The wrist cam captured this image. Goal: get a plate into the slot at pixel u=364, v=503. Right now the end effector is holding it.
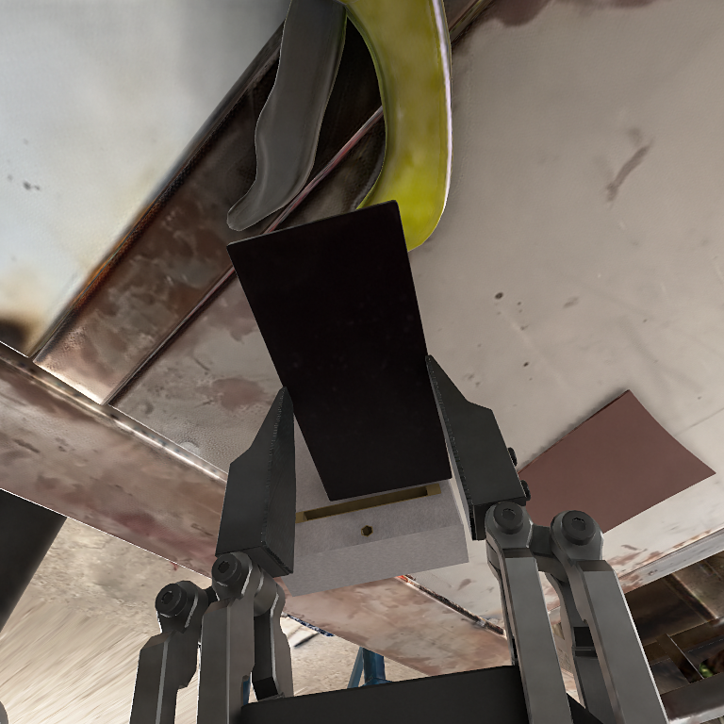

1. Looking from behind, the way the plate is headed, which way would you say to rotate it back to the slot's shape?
Counterclockwise.

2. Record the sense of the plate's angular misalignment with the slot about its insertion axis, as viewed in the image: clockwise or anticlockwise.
clockwise

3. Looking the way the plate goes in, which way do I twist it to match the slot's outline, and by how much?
Counterclockwise, 2°

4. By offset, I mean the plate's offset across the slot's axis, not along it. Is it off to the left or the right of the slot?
right

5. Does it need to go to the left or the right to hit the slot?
left

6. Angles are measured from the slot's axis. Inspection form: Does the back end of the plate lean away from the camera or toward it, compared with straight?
The back end leans 4° away from the camera.

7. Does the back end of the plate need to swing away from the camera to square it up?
No
